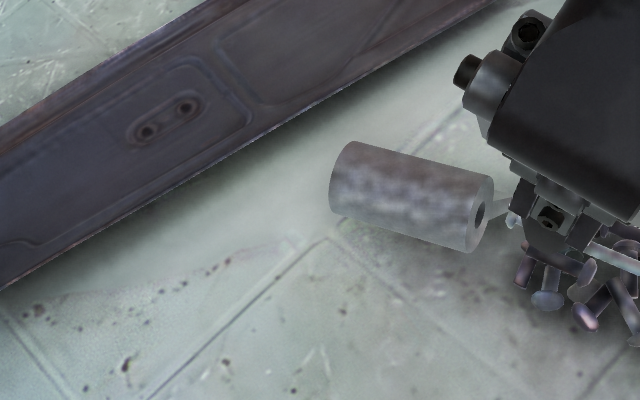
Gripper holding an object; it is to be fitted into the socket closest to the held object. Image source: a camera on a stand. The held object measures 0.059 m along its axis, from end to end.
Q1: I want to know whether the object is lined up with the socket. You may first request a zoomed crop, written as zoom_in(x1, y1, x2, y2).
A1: zoom_in(420, 80, 640, 300)
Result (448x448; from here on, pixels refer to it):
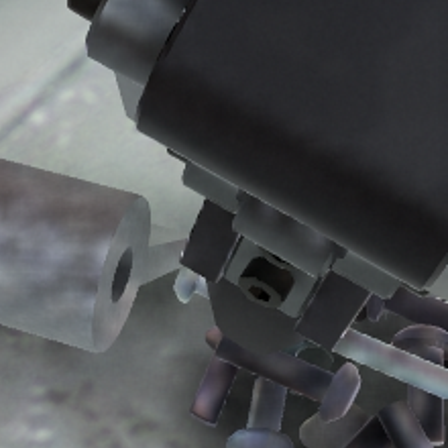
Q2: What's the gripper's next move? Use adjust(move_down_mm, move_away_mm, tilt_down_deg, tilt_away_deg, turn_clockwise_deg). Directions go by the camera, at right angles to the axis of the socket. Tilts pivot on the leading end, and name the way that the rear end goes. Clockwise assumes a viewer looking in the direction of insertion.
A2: adjust(2.5, -1.2, -7, 2, 0)
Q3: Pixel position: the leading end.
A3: (179, 271)
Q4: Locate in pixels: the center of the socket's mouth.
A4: (122, 275)
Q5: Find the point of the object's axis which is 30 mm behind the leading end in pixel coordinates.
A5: (391, 361)
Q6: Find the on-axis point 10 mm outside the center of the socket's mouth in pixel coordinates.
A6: (192, 294)
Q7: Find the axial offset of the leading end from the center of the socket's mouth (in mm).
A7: 7.2 mm
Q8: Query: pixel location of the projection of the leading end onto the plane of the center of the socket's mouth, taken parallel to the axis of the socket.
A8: (129, 257)
